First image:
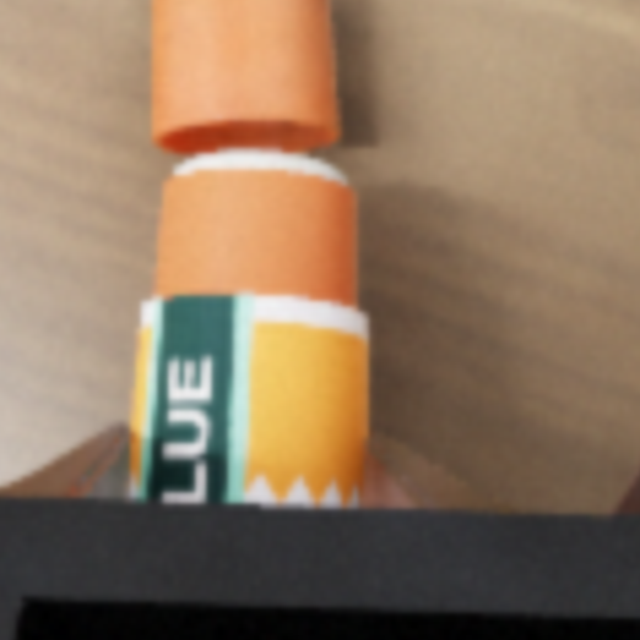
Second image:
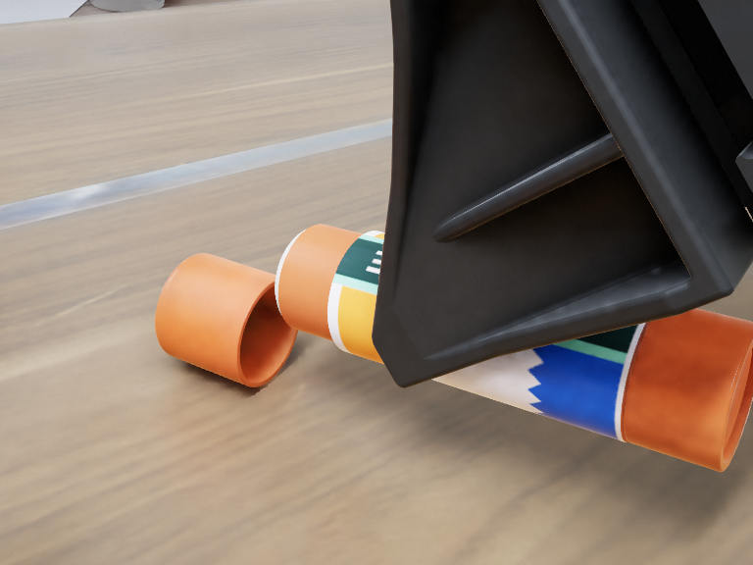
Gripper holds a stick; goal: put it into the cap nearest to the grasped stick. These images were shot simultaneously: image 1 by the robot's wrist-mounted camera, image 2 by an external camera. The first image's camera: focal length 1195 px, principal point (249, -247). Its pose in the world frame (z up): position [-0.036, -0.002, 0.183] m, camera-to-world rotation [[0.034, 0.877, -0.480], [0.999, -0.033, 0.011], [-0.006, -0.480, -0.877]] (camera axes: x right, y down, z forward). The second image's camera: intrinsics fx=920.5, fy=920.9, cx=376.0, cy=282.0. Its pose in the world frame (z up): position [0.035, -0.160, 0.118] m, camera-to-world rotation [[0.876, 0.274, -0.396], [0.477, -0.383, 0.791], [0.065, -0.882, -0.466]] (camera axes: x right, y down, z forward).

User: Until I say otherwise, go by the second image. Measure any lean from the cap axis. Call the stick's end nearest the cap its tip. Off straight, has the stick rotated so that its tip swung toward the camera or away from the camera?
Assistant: Away from the camera

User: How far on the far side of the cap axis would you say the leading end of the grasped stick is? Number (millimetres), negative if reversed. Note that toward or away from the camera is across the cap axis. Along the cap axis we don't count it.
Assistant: -8.2

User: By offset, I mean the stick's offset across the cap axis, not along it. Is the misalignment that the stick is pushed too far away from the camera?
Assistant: No

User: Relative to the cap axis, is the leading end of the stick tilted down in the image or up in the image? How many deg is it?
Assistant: 1° down

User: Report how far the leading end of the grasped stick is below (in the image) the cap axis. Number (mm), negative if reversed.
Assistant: -15.3

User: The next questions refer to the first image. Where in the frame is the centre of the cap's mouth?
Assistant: (246, 139)

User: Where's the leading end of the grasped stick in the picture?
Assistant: (260, 173)

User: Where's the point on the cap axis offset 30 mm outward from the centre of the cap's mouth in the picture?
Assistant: (253, 372)

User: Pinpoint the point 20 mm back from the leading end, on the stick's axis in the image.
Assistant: (252, 343)

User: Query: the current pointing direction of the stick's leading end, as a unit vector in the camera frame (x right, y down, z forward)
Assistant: [0.05, -0.83, 0.55]

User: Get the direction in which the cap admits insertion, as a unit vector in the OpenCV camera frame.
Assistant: [-0.03, -0.88, 0.48]

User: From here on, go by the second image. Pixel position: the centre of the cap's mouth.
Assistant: (270, 333)

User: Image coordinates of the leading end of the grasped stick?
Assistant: (303, 275)

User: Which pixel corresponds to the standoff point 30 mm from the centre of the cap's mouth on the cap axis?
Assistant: (380, 372)

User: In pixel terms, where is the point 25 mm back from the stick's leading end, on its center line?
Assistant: (396, 300)

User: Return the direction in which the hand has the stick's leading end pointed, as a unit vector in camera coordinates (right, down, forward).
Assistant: [-0.84, -0.23, 0.50]

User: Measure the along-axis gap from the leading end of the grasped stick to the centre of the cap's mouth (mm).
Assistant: 7.6

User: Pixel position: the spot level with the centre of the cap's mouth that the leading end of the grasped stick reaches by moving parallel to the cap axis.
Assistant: (275, 266)

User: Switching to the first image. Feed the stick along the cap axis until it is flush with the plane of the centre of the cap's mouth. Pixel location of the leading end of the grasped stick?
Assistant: (257, 113)

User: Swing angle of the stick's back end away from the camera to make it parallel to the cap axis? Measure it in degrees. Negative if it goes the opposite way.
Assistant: 5

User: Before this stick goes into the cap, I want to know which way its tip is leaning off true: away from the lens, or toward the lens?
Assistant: Away from the lens
